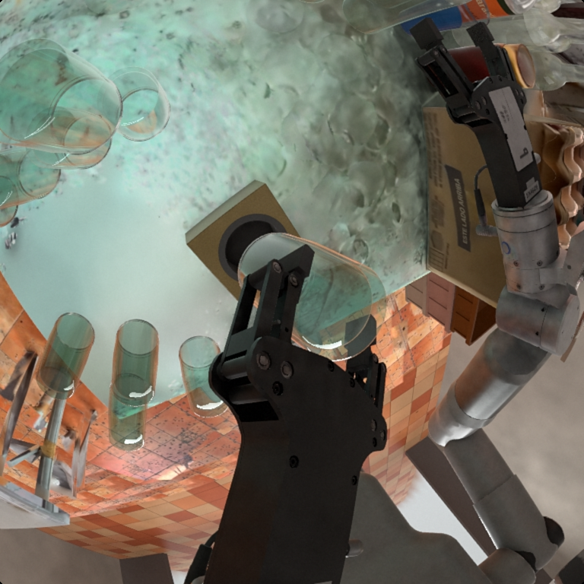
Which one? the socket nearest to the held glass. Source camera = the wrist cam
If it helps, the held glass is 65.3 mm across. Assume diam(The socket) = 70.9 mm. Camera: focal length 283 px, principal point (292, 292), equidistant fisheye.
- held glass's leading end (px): (275, 271)
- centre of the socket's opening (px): (255, 250)
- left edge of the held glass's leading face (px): (237, 277)
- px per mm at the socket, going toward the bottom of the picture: 0.8

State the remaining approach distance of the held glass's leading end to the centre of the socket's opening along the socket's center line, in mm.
Hard to tell at this size: probably 86 to 121 mm. A closer look would settle it.
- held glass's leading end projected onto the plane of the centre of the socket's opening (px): (247, 238)
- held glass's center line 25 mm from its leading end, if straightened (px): (286, 284)
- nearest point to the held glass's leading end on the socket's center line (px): (285, 286)

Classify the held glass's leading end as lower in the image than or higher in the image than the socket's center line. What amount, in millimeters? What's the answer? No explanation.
15.8 mm higher

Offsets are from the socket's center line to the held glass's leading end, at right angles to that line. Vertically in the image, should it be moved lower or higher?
Lower

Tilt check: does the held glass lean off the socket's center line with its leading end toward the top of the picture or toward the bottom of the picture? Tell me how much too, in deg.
11° down

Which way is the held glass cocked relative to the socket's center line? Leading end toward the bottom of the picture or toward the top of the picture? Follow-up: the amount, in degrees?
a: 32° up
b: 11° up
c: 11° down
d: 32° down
c
